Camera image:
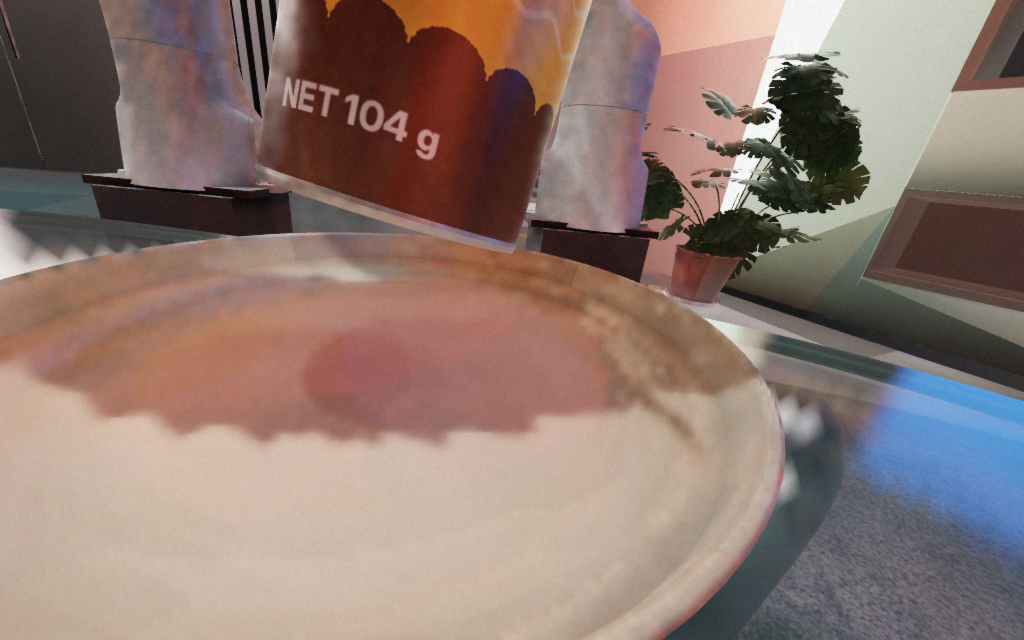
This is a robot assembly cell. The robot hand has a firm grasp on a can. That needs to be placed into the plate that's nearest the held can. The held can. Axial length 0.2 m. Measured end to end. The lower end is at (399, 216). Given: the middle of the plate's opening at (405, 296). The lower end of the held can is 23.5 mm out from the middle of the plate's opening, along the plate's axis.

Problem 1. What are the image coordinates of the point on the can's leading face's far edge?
(397, 210)

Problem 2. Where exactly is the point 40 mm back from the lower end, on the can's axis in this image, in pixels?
(435, 62)

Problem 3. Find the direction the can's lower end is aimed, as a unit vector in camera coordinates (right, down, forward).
[-0.30, 0.93, 0.22]

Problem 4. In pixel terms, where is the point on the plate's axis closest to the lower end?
(405, 217)

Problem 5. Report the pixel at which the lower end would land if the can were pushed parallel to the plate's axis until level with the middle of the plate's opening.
(399, 295)

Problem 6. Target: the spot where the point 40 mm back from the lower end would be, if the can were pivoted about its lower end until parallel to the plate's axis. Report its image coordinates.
(398, 46)

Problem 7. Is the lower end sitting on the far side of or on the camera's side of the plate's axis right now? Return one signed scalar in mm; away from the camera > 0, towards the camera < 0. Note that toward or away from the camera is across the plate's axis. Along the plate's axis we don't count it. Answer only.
1

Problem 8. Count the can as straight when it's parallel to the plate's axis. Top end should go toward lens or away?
toward

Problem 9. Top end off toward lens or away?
away

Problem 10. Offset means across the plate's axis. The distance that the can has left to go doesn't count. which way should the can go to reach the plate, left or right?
right

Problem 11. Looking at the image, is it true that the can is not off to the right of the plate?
Yes
